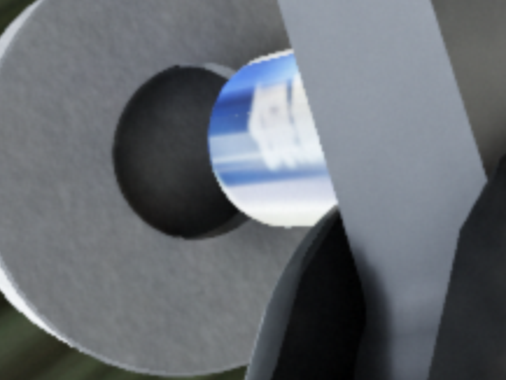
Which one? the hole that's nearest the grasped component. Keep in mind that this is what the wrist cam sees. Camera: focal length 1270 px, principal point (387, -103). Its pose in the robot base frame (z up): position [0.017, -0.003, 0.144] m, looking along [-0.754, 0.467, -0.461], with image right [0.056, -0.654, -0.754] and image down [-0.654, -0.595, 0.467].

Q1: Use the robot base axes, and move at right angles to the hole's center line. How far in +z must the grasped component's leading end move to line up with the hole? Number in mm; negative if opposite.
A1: 16
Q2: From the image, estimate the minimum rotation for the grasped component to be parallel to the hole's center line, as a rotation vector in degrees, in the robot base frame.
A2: [-4, -6, 2]
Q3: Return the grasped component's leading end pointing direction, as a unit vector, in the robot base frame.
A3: [-0.79, 0.60, 0.12]
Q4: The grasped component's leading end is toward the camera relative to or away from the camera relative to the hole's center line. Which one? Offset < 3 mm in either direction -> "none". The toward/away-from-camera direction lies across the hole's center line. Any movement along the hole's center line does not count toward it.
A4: Away
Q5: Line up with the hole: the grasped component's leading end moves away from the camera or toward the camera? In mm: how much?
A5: Toward, 18 mm
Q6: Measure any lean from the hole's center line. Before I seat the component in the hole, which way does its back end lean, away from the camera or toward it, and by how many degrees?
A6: Away from the camera, by 7 degrees.
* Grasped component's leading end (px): (282, 139)
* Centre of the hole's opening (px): (199, 149)
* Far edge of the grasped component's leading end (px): (355, 134)
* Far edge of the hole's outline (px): (281, 144)
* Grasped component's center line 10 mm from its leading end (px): (304, 136)
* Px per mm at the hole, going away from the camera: 4.4
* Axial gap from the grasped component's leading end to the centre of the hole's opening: 5 mm
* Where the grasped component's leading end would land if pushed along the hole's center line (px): (275, 139)
